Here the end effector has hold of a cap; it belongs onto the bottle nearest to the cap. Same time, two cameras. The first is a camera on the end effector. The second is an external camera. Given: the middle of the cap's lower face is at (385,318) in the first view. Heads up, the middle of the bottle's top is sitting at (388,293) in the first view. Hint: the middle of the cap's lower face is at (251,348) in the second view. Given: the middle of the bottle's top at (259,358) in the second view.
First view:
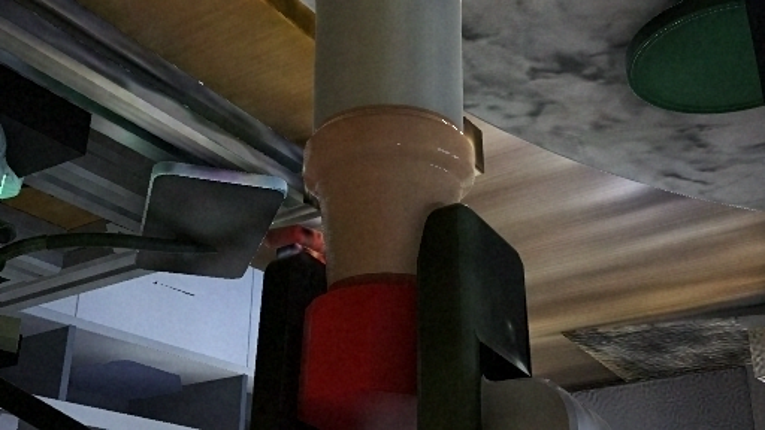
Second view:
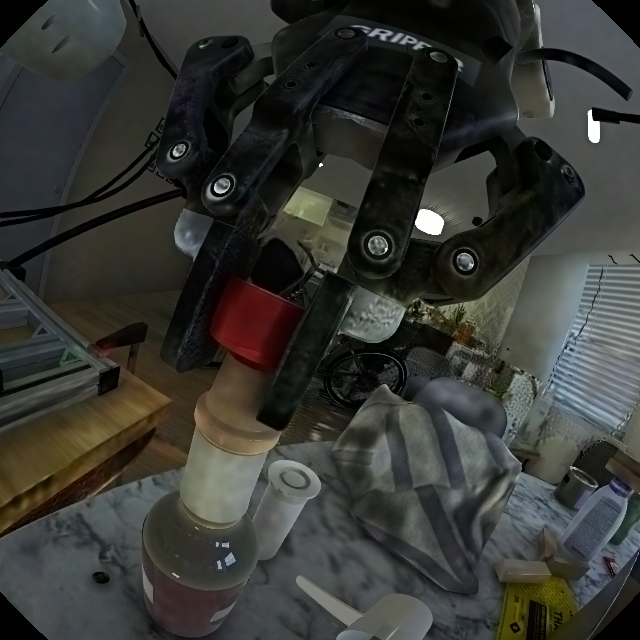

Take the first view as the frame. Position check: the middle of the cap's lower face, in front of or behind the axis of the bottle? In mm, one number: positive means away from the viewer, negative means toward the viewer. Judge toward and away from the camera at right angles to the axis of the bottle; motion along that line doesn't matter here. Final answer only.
3.9
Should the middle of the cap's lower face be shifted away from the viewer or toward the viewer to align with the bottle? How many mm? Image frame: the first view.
Toward, 3.9 mm
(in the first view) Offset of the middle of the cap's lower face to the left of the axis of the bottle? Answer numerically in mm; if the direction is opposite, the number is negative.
0.4
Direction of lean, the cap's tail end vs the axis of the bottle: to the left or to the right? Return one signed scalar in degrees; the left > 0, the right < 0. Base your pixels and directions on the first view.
1
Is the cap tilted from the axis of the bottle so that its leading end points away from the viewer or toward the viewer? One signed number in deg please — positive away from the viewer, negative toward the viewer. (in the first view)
7
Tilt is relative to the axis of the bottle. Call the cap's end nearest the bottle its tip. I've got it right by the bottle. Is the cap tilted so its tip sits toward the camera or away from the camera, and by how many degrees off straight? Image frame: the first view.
Tip away from the camera, 7°
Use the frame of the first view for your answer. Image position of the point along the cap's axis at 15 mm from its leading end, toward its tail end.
(382,417)
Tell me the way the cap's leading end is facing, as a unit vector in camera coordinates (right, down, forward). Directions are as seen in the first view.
[0.03, -0.87, 0.50]
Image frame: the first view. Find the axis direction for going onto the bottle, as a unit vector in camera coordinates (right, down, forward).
[0.01, -0.92, 0.40]
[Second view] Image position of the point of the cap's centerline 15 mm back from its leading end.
(274,295)
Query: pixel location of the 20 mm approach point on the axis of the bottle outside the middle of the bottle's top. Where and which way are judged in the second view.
(285,289)
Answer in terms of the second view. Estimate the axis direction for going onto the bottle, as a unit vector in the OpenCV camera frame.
[-0.37, 0.92, 0.13]
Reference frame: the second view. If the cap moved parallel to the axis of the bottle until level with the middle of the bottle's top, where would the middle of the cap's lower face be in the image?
(248,357)
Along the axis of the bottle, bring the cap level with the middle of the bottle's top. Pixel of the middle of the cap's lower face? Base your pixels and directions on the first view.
(385,301)
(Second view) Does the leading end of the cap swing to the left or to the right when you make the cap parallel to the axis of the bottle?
Right
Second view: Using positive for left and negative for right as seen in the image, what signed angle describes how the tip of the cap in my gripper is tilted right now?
4°
